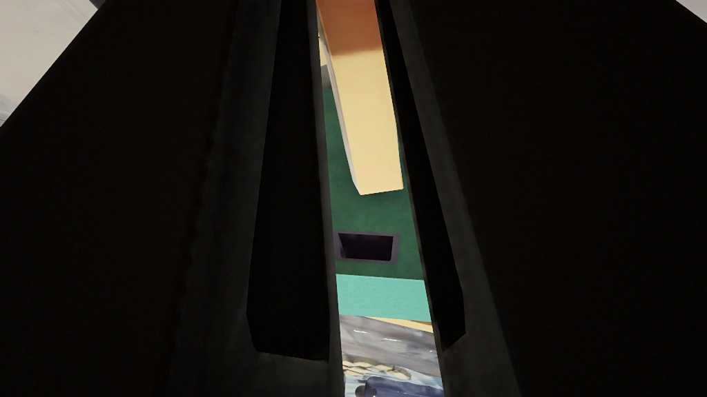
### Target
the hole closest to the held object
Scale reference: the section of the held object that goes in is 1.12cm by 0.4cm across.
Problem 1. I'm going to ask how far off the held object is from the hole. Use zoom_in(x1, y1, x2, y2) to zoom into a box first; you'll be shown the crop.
zoom_in(260, 0, 530, 270)
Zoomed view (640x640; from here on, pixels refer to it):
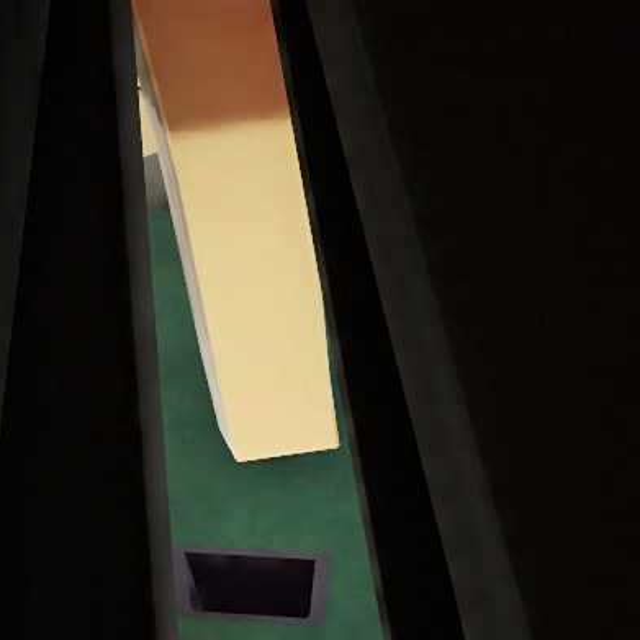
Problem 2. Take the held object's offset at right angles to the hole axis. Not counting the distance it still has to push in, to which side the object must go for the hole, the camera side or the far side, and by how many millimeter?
To the camera side, 7 mm.
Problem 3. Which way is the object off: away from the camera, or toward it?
away
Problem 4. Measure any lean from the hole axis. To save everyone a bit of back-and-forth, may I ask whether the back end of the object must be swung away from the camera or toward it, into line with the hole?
Away
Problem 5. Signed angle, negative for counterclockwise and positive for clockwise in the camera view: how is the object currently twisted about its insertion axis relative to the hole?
-12°
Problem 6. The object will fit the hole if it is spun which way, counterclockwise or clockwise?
clockwise
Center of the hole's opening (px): [245, 584]
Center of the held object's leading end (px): [279, 438]
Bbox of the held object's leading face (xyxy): [222, 412, 338, 463]
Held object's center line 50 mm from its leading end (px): [215, 121]
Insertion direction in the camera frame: [0.13, 0.48, 0.87]
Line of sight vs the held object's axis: 25 degrees
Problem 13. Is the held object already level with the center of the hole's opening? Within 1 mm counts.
No
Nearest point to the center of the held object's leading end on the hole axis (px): [227, 518]
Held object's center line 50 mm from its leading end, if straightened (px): [210, 62]
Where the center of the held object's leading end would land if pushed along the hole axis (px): [292, 509]
